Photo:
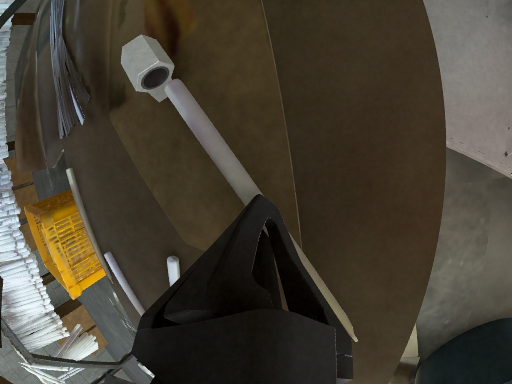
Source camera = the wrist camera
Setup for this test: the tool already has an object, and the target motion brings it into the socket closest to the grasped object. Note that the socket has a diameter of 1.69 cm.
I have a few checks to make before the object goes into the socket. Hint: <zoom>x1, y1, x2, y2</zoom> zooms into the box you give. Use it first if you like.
<zoom>90, 10, 230, 150</zoom>
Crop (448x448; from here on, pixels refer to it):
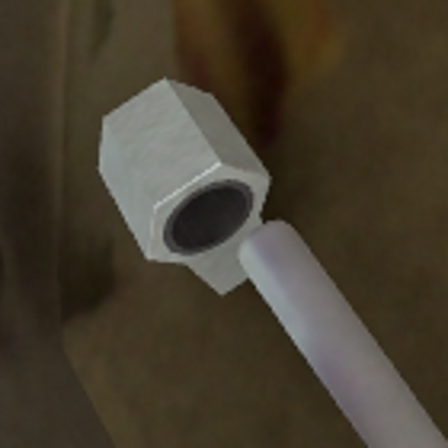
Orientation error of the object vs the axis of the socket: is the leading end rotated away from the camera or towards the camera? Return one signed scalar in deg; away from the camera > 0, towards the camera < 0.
0
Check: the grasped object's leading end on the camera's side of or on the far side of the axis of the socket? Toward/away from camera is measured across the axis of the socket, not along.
camera's side
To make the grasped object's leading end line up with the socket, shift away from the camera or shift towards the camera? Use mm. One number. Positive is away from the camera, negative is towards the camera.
4.3
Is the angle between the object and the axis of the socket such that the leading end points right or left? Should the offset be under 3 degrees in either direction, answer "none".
none
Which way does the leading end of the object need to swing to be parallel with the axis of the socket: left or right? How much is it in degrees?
right, 1 degree
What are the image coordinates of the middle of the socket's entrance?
(209, 218)
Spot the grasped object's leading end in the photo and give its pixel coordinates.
(262, 238)
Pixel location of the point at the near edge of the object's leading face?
(253, 224)
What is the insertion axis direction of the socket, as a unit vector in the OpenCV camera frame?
[-0.57, -0.82, 0.02]
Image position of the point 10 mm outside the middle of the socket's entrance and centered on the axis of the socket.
(229, 251)
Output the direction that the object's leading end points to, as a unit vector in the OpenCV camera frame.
[-0.58, -0.81, 0.01]
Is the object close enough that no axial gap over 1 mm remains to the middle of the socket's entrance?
no
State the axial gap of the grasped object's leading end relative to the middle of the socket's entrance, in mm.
14.7 mm
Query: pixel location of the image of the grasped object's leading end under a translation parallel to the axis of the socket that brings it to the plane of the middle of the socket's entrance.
(229, 189)
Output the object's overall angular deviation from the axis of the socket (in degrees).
1 degree
